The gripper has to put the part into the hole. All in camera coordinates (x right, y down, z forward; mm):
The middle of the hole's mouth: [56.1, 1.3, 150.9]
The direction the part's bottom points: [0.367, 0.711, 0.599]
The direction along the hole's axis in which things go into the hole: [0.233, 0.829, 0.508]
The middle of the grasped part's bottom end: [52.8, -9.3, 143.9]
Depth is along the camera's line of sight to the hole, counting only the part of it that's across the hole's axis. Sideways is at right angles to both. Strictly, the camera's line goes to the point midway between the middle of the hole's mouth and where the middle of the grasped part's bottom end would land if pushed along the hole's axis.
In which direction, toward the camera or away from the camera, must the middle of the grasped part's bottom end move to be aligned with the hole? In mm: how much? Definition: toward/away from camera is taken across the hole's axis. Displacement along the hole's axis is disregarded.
Away, 0.5 mm
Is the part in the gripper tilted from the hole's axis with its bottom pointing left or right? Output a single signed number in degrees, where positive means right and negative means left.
6
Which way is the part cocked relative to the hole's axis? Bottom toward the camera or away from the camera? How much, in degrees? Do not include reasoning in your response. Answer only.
Away, 10°
